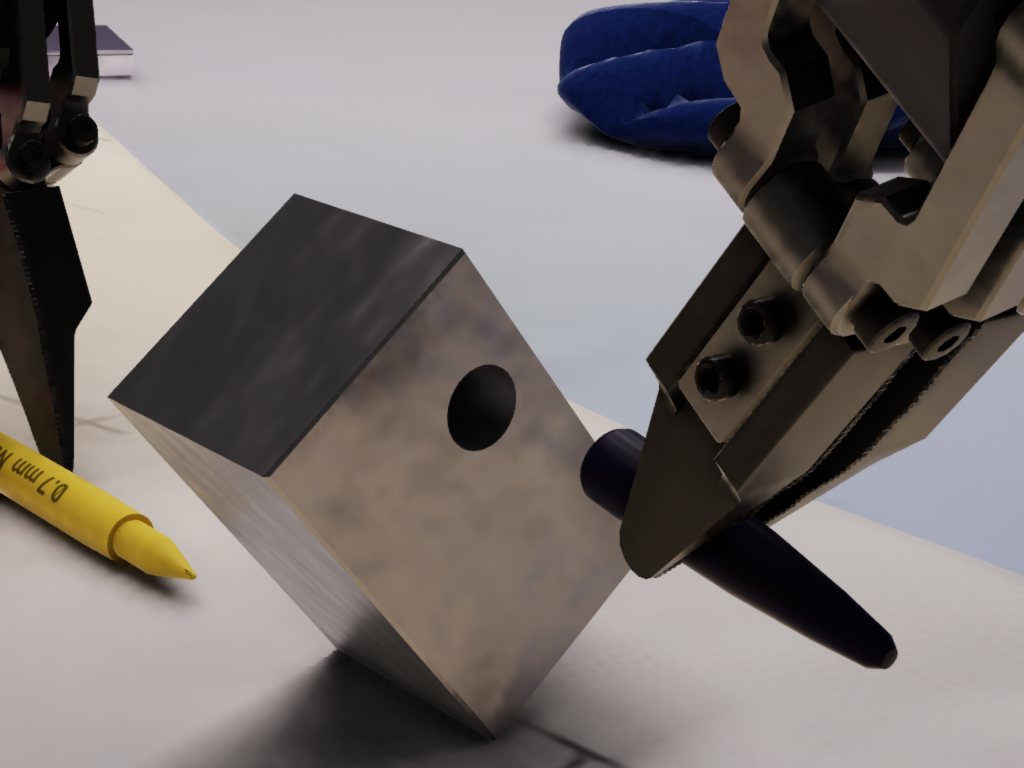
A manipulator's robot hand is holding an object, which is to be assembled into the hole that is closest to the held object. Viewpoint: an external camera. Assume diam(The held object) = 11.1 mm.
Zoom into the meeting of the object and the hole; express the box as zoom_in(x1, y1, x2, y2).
zoom_in(300, 200, 850, 750)
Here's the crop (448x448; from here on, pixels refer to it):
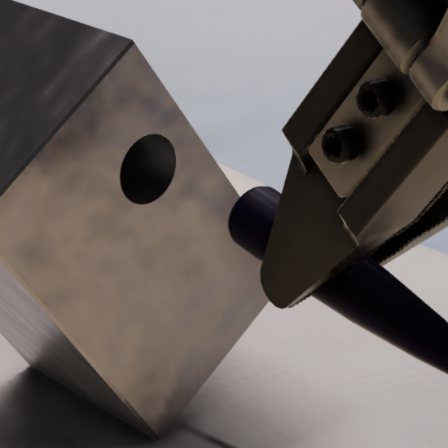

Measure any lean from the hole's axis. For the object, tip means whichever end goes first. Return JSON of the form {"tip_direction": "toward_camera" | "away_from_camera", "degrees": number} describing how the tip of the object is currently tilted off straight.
{"tip_direction": "toward_camera", "degrees": 4}

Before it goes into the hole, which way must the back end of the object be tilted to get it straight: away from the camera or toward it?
The back end must be tilted 4° toward the camera.

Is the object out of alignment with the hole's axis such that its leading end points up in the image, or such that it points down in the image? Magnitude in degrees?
Up, 10 degrees

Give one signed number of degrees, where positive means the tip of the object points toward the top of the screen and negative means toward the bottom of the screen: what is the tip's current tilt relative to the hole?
10
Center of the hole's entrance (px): (148, 169)
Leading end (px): (251, 213)
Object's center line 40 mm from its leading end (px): (422, 333)
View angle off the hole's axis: 44 degrees

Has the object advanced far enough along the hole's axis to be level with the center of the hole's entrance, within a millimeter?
No
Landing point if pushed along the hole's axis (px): (147, 170)
